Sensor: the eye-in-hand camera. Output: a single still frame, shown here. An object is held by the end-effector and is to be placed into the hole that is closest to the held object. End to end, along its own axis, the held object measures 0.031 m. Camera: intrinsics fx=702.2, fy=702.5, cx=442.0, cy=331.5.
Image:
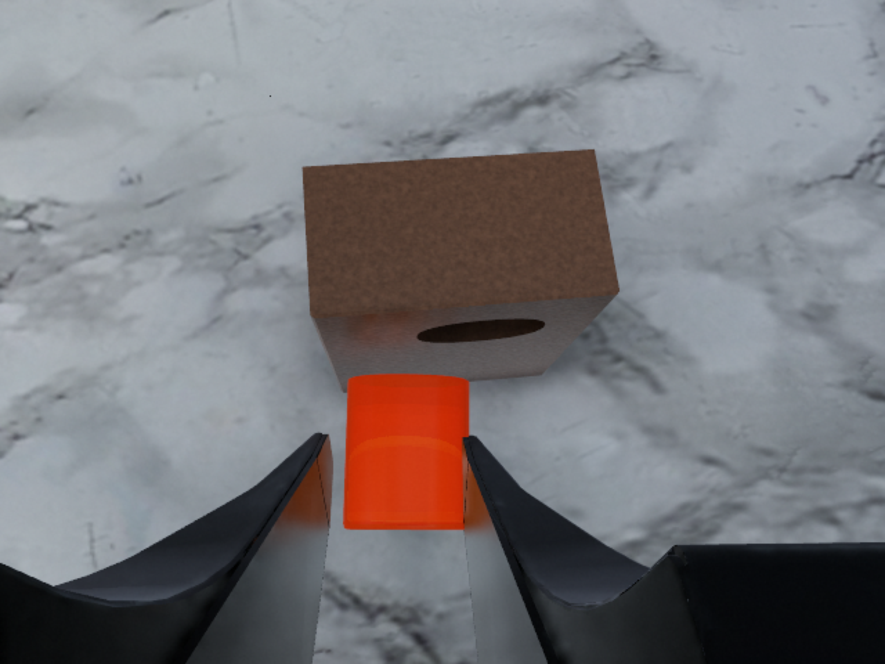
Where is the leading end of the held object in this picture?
[408, 380]

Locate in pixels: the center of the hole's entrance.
[481, 331]

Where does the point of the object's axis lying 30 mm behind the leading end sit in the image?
[406, 525]

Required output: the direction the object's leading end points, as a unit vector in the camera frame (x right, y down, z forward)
[0.01, -0.96, 0.27]

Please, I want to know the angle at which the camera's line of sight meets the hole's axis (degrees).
75°

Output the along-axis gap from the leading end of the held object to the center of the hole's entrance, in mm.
8 mm

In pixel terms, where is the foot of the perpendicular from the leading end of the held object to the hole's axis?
[485, 369]

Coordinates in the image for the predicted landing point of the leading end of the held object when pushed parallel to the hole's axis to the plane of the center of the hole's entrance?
[405, 342]

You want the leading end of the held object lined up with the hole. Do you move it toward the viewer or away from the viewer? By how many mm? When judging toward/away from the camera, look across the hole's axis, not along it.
toward, 3 mm

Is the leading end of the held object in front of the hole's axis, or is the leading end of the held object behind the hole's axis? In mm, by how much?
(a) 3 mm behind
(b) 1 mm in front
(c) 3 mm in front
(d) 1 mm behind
a

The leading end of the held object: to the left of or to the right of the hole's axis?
left

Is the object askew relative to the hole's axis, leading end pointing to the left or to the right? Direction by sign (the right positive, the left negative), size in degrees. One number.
6

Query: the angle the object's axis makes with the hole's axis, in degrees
6°
